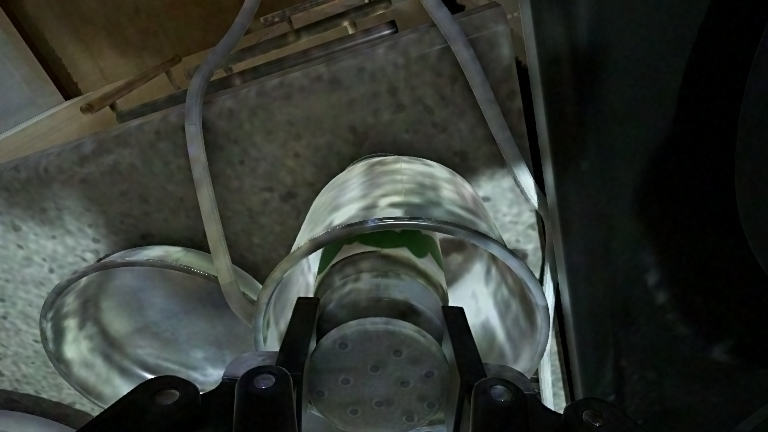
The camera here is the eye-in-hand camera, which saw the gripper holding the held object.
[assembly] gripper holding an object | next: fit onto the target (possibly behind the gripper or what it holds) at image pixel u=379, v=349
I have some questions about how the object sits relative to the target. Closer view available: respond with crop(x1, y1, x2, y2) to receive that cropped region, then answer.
crop(210, 172, 470, 432)
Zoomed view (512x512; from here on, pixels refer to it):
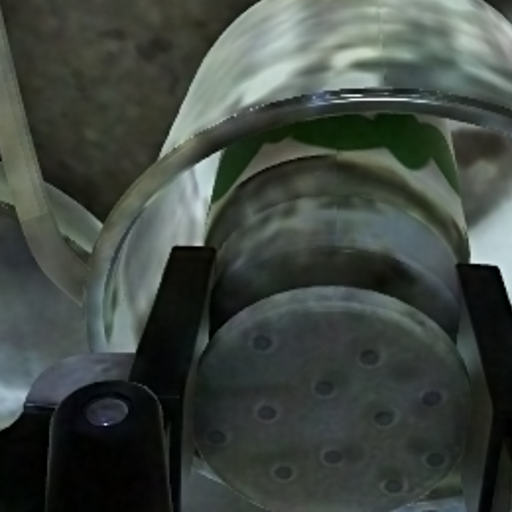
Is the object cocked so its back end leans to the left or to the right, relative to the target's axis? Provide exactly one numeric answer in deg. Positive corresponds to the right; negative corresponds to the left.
0
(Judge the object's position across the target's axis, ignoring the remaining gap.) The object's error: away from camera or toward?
Toward the camera.
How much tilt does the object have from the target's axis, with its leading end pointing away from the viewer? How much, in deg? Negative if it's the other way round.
7
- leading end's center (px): (331, 396)
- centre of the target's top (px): (333, 349)
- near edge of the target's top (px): (336, 246)
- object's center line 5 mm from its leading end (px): (330, 422)
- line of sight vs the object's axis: 43°
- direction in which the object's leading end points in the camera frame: [0.00, -0.40, 0.91]
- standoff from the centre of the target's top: 11.4 mm
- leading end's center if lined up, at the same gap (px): (332, 410)
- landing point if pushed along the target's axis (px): (333, 335)
